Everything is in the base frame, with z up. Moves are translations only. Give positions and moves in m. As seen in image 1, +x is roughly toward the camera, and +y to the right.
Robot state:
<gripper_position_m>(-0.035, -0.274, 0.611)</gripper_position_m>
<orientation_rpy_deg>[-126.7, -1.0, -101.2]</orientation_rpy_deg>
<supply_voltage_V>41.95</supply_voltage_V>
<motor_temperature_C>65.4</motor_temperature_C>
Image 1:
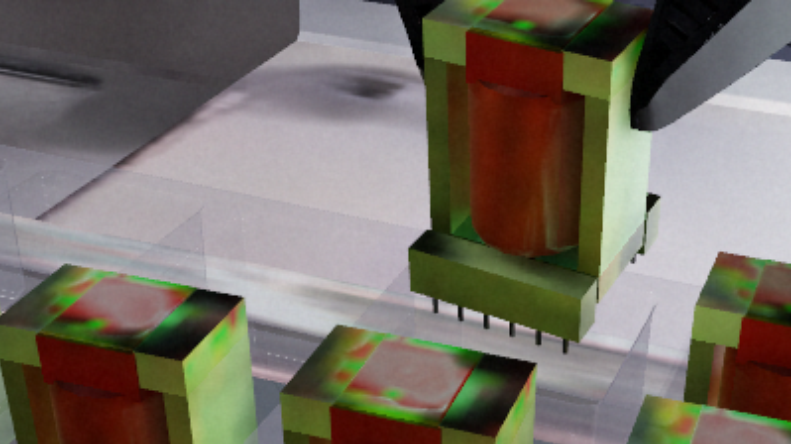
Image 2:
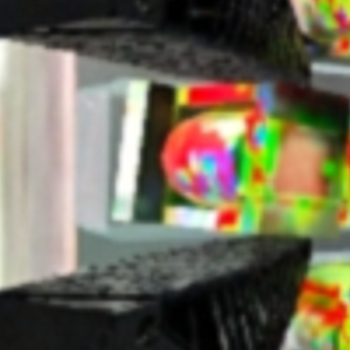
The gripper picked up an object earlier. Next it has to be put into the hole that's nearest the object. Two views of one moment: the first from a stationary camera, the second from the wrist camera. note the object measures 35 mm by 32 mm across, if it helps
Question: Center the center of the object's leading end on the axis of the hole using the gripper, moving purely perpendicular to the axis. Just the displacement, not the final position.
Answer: (0.004, -0.002, 0.000)
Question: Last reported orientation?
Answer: [-126.7, -1.0, -101.2]
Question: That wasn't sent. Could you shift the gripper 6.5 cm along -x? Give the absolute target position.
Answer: (-0.100, -0.274, 0.611)
